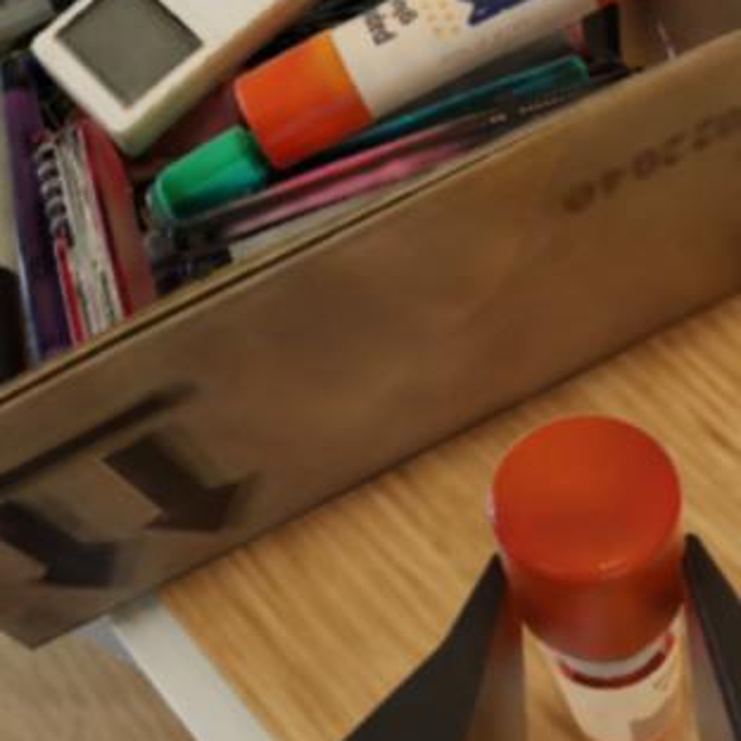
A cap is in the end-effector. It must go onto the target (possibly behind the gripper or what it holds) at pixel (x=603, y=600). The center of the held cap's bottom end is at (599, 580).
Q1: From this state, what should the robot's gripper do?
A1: Tilt the cap's tail end 9° towards the camera, pivoting on its lower end. Shift the cap 2.1 mm away from the camera. Then push it straight on.
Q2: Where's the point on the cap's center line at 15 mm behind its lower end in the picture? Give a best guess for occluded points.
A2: (593, 535)
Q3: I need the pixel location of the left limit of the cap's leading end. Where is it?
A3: (512, 594)
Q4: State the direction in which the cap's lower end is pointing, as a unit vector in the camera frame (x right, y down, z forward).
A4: [0.06, 0.53, 0.84]
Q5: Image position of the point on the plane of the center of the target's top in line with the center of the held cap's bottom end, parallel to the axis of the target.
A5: (604, 612)
